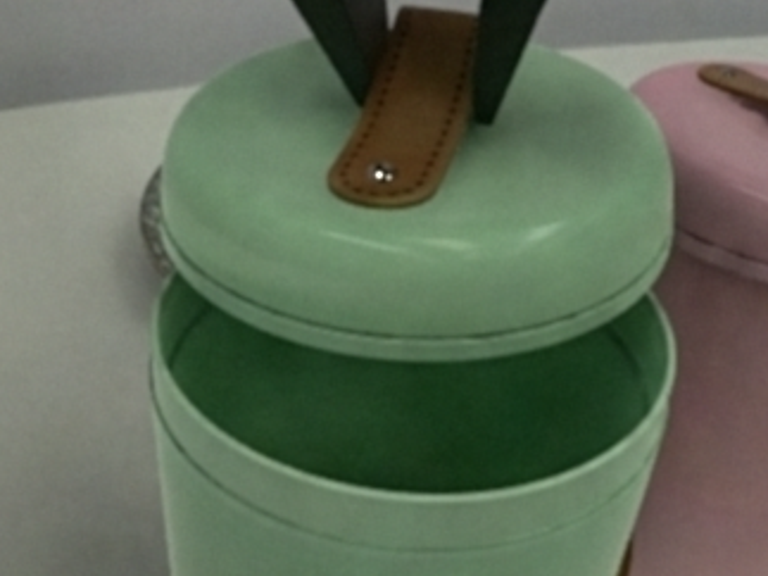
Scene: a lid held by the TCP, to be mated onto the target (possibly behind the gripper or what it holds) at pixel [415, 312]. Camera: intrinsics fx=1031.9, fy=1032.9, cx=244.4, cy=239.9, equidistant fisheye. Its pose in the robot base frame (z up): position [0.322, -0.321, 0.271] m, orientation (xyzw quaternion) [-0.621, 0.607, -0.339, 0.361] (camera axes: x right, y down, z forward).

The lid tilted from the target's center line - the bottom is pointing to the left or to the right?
Right

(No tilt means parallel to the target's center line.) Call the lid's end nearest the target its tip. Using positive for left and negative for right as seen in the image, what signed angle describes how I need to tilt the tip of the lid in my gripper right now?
2°

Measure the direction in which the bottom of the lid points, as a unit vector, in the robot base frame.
[0.03, -0.04, -1.00]

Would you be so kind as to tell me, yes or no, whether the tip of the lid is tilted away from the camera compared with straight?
Yes

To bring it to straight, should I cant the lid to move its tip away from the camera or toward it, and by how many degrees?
Tip toward the camera, 2°

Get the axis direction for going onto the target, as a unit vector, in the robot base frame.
[0.00, 0.00, -1.00]

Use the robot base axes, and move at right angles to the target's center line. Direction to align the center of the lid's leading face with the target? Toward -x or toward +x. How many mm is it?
33 mm -x

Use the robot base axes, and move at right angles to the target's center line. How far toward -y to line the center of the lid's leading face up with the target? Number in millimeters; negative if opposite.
-3

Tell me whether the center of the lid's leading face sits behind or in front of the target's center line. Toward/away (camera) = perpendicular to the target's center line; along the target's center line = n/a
Behind

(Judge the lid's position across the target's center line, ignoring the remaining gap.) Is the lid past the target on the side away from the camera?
Yes

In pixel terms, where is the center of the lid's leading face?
[416, 199]

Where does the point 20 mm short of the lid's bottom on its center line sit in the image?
[418, 117]

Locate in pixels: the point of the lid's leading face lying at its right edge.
[667, 212]

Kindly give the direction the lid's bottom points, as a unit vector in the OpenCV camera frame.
[0.06, 0.84, 0.54]

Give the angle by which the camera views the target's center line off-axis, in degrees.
56

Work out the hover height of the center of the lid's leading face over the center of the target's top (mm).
7

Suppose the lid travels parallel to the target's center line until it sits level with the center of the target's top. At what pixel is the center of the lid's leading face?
[414, 227]

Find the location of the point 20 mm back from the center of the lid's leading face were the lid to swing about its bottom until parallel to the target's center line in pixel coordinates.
[422, 116]
